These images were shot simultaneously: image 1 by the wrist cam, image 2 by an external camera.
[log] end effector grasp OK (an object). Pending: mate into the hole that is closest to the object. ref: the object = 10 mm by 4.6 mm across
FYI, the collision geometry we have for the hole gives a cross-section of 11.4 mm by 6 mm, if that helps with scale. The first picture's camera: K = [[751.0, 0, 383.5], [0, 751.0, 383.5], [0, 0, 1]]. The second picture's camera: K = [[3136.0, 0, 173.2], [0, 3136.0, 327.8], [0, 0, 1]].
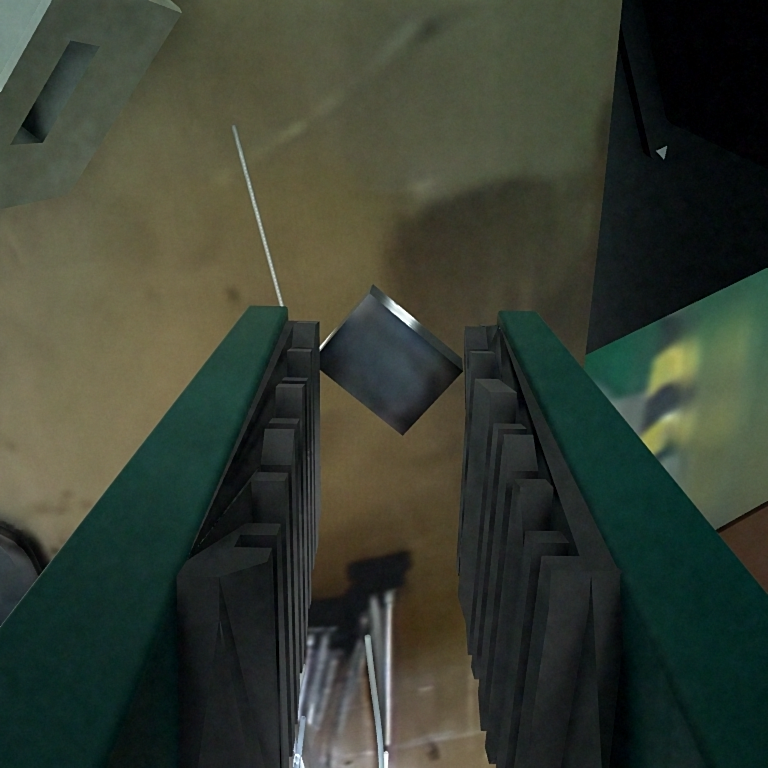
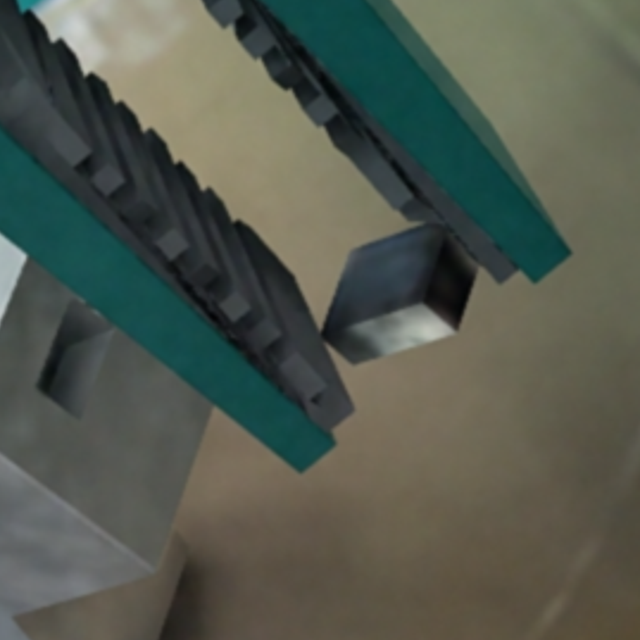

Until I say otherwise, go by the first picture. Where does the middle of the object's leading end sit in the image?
[342, 322]

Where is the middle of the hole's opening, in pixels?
[55, 94]

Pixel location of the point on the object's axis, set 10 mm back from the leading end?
[412, 380]

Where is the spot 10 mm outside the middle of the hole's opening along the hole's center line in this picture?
[142, 164]

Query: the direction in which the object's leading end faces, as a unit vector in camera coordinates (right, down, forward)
[-0.77, -0.62, -0.17]

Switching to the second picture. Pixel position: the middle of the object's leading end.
[351, 307]

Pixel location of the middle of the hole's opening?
[75, 357]

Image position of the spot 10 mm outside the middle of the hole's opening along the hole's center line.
[141, 332]

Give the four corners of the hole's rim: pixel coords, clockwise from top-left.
[71, 294], [114, 328], [79, 421], [35, 387]

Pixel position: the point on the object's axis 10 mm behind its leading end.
[430, 281]

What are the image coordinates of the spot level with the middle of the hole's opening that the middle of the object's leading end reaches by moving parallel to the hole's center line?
[106, 396]

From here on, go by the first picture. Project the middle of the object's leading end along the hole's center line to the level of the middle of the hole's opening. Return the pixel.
[72, 107]

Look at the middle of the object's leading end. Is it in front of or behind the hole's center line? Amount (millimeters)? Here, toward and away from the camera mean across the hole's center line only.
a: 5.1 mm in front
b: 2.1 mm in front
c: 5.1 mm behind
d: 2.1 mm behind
c

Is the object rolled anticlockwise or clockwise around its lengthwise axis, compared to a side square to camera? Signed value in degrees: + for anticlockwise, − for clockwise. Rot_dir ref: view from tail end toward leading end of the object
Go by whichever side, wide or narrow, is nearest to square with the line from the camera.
+16

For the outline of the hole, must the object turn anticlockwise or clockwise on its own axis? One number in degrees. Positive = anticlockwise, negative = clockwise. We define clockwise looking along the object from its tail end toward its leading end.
+1

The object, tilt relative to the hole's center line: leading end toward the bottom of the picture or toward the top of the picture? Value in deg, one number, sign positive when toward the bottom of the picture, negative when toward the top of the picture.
-1
